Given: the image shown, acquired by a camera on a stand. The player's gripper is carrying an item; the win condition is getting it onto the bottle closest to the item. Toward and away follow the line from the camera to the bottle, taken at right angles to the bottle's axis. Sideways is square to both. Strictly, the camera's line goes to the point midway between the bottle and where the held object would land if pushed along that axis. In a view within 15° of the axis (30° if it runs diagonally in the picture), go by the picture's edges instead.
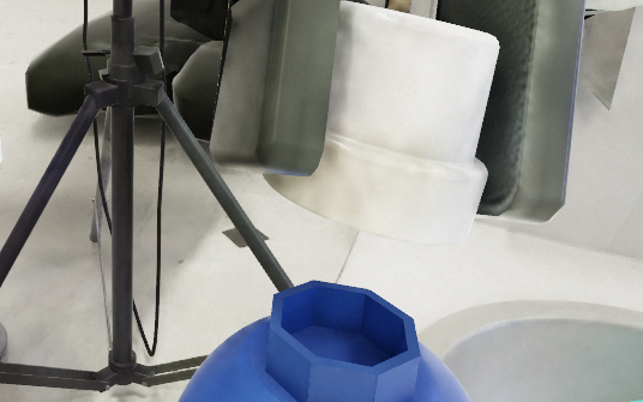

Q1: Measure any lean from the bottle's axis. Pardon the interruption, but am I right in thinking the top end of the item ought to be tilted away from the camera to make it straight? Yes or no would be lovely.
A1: No
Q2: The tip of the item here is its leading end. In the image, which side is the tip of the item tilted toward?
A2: Left
